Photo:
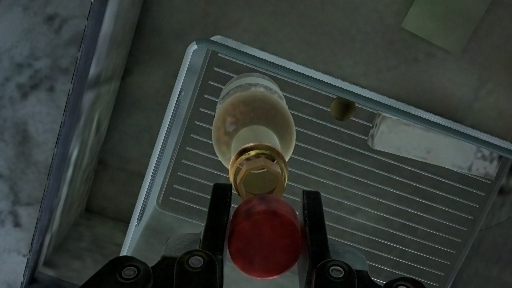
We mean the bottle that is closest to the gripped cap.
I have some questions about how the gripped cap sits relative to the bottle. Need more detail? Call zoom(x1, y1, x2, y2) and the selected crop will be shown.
zoom(170, 110, 340, 280)
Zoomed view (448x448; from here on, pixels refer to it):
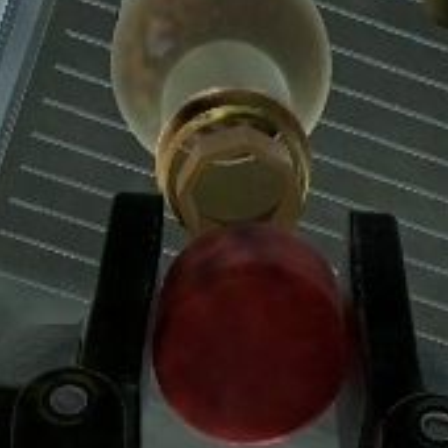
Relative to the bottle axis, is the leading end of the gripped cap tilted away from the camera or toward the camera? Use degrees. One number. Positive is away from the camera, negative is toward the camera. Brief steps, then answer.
Leading end at [249, 309]
10 mm back along its center line: [251, 344]
If it were straight, that would be at [253, 343]
The difference has a component of 0.9 px away from the camera
At about 7.35 px/mm, that's 0.9 / 7.35 = 0.1 mm
Its tail end leans asin(0.1 / 10) = 1° that way, so its leading end points toward the camera
=> -1
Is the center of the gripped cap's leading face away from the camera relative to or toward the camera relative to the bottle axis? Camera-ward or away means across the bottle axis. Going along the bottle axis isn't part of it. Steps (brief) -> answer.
Leading end at [249, 309], bottle at [240, 204]
Gap along the axis ≈ 31.0 mm
Pushed straight on, it lands at [240, 225]
Its miss has a component of 20.9 px away from the camera
Scale that way ≈ 6.11 px/mm
Offset = 20.9 / 6.11 = 3.4 mm
=> Away
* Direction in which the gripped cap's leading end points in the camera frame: [-0.01, -0.27, 0.96]
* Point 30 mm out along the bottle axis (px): [249, 282]
